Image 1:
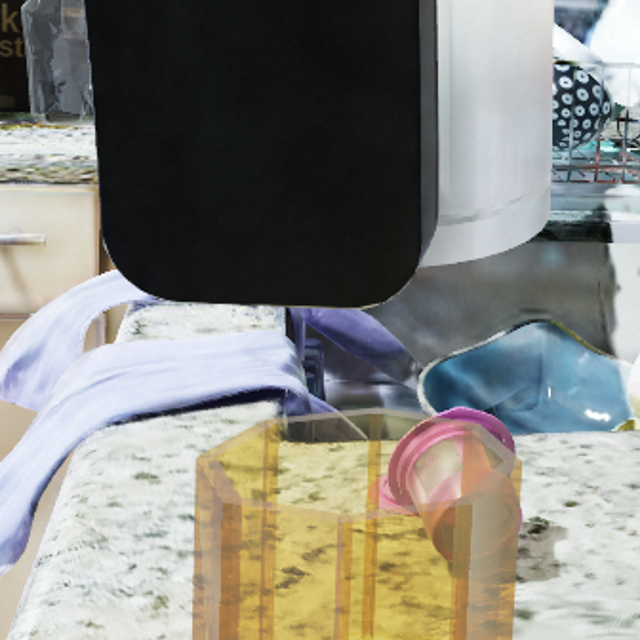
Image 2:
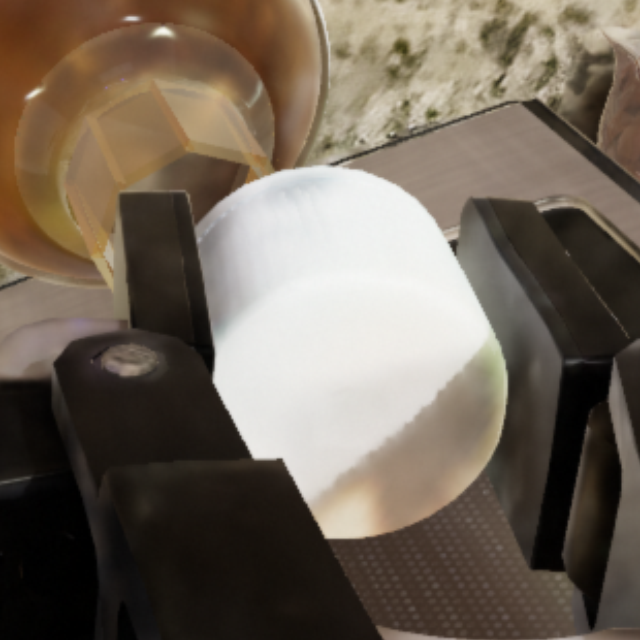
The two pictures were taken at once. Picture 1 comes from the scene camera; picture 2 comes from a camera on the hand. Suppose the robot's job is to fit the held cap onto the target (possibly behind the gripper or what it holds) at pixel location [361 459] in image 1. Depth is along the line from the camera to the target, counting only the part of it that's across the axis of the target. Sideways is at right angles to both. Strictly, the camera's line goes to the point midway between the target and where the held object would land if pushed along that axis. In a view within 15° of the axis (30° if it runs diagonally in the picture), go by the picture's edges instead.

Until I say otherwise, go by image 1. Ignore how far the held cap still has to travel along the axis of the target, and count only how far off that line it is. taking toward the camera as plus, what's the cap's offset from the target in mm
-8.2 mm
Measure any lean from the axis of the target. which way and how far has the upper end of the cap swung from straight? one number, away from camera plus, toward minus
-9°
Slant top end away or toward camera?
away
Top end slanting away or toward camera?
toward
